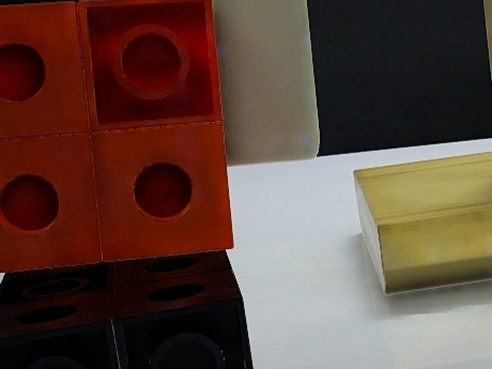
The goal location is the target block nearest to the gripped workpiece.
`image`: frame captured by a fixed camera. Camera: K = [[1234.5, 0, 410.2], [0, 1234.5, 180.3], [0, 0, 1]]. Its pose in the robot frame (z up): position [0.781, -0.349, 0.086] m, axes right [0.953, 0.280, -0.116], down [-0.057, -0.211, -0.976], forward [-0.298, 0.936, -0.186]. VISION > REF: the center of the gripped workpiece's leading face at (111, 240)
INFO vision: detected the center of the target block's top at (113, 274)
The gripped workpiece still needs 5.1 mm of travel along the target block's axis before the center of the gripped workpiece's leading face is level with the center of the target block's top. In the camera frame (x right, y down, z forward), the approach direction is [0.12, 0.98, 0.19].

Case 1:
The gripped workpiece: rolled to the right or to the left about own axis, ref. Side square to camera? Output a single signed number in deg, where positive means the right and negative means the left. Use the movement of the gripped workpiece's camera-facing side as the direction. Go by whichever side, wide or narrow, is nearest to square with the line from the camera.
-3
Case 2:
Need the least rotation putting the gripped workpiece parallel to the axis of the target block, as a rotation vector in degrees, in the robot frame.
[6, 0, 0]
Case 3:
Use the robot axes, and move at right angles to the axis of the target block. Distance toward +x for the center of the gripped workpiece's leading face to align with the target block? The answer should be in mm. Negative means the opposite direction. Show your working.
Move to the right ≈ -0.5 mm, along [0.85, 0.53, 0.00]
Move further from the camera ≈ -3.2 mm, along [-0.53, 0.85, 0.00]
x: -0.5 × 0.85 + -3.2 × -0.53 = 1.3 mm
Final answer: +1.3
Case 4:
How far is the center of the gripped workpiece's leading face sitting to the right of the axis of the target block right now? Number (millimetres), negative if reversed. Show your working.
Bottom at (111, 240), target block at (113, 274)
Gap along the axis ≈ 5.1 mm
Pushed straight on, it lands at (115, 269)
Its miss has a component of 2.8 px to the right
Scale that way ≈ 6.1 px/mm
Offset = 2.8 / 6.1 = 0.5 mm
Final answer: +0.5
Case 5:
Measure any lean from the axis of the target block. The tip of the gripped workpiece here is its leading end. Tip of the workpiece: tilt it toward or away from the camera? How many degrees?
Away, 5°
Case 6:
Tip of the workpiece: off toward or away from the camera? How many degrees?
Toward, 5°
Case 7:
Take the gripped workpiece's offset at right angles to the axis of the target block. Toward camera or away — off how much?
3.2 mm away from the camera.
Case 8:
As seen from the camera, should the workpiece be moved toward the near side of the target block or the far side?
near
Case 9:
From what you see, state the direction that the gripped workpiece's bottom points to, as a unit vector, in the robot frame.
[0.00, -0.11, -0.99]
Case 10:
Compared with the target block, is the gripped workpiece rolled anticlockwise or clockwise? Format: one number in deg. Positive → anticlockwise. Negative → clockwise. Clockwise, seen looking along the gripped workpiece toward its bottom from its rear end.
-1
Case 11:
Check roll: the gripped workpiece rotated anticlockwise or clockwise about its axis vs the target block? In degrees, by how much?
Clockwise, 1°
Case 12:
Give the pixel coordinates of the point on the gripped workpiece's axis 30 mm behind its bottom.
(93, 63)
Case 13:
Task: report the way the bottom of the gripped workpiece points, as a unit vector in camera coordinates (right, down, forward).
[0.08, 0.99, 0.08]
